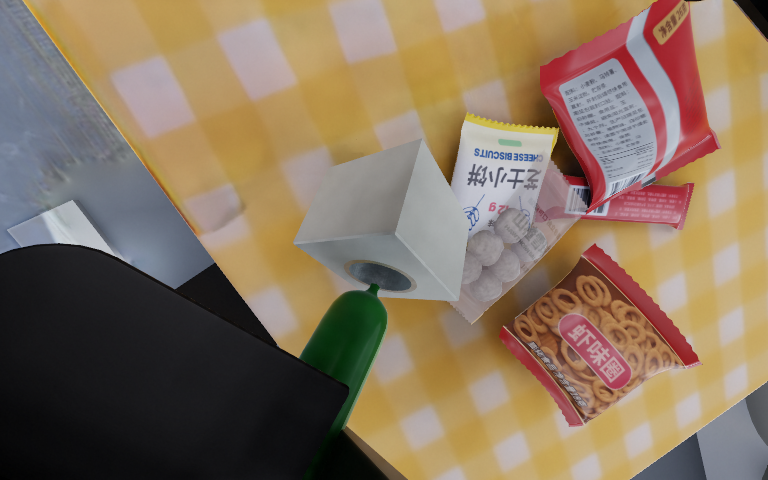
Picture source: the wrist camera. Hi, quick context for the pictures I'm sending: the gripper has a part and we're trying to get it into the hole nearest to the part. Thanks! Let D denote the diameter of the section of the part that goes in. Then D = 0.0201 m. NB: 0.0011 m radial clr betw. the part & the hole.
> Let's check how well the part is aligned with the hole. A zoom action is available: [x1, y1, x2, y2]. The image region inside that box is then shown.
[270, 210, 460, 400]
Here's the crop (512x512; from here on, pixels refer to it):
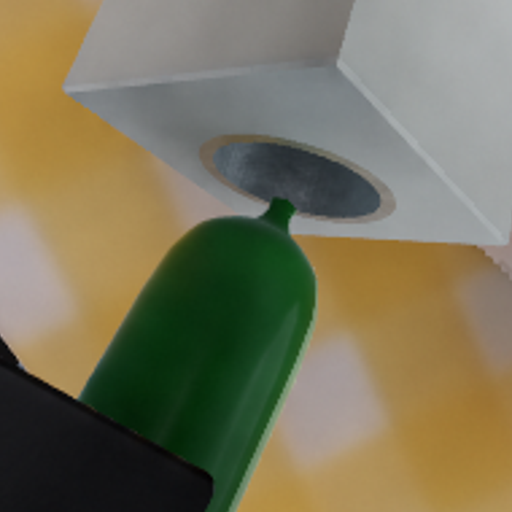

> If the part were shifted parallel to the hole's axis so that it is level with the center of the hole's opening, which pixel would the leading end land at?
[289, 190]

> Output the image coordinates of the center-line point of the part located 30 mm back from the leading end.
[172, 421]

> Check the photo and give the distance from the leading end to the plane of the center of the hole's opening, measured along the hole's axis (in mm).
1.2 mm

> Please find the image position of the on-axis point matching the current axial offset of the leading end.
[293, 190]

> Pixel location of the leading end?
[287, 198]

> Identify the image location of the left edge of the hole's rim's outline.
[212, 158]

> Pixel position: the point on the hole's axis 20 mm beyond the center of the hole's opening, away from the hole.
[250, 338]

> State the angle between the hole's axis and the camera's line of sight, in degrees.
70°

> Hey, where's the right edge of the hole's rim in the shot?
[379, 207]

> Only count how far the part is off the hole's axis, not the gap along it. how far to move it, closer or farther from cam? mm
closer, 3.8 mm

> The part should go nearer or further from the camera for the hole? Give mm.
Nearer, 3.8 mm.
